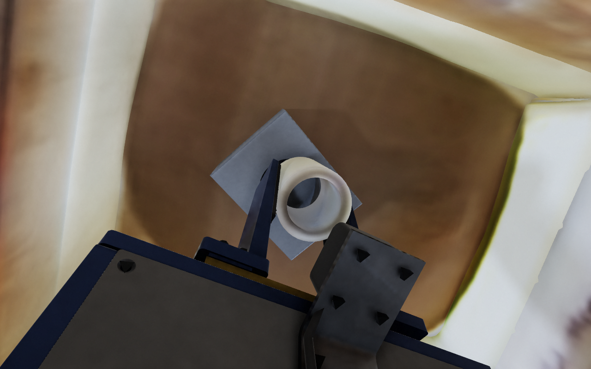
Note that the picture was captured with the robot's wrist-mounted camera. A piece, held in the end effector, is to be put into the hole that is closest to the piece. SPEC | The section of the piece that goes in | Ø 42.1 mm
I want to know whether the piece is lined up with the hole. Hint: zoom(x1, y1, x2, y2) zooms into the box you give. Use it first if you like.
zoom(230, 100, 370, 240)
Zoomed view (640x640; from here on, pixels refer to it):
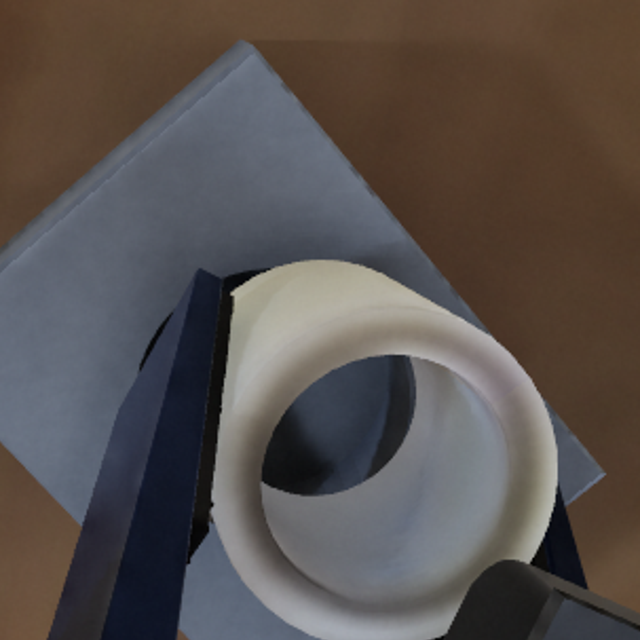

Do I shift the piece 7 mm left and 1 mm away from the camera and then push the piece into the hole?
No. Swing the piece's tail end 6 degrees left, pivoting on its leading end. Then make that move, and push it straight in.
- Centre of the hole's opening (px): (273, 404)
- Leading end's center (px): (317, 398)
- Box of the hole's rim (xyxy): [134, 268, 410, 535]
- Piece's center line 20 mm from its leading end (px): (344, 428)
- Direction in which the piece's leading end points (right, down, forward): [-0.17, -0.20, 0.96]
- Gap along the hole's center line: 8 mm
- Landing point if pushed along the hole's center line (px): (312, 384)
